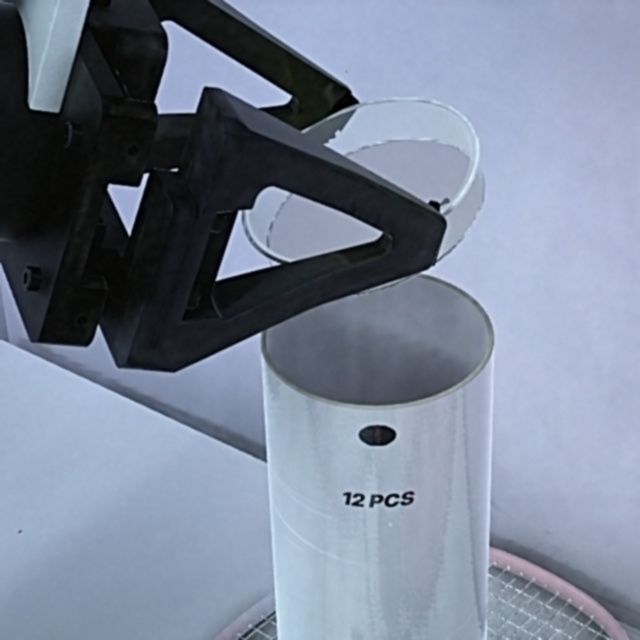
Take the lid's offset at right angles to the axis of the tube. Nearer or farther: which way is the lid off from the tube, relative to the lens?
Nearer
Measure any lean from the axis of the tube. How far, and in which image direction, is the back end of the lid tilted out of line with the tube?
18° to the left
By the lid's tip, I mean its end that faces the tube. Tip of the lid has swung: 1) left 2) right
2
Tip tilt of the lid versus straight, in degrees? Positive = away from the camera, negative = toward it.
+6°
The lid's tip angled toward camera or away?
away
